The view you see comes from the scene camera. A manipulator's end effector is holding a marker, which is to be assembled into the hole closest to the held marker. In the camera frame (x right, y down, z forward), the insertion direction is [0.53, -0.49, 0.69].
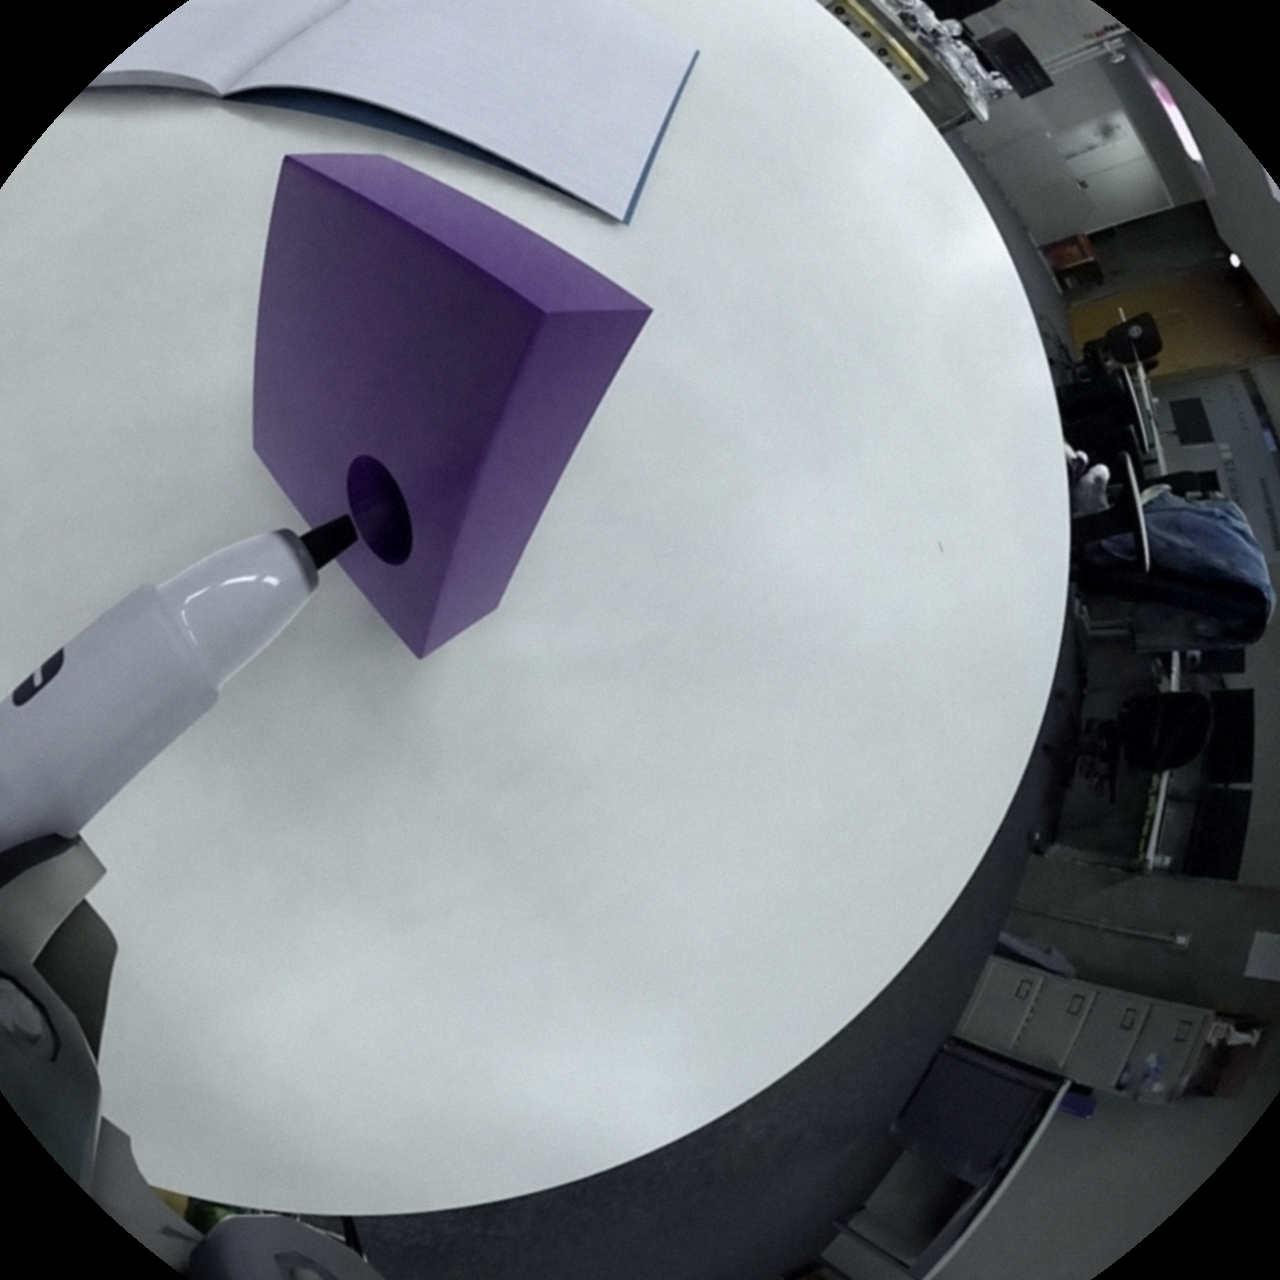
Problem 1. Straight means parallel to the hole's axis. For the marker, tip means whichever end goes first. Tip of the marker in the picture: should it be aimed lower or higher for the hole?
lower
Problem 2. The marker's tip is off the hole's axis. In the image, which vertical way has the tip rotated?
Up
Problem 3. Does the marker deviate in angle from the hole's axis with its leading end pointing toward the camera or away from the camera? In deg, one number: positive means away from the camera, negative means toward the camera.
-3
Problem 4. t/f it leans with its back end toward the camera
false
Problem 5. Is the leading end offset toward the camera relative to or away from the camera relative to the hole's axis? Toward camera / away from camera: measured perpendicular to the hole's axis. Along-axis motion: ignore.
toward
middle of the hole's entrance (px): [377, 511]
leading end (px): [356, 524]
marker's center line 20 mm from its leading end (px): [227, 608]
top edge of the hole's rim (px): [356, 457]
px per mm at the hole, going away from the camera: 3.3
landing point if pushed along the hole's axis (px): [385, 510]
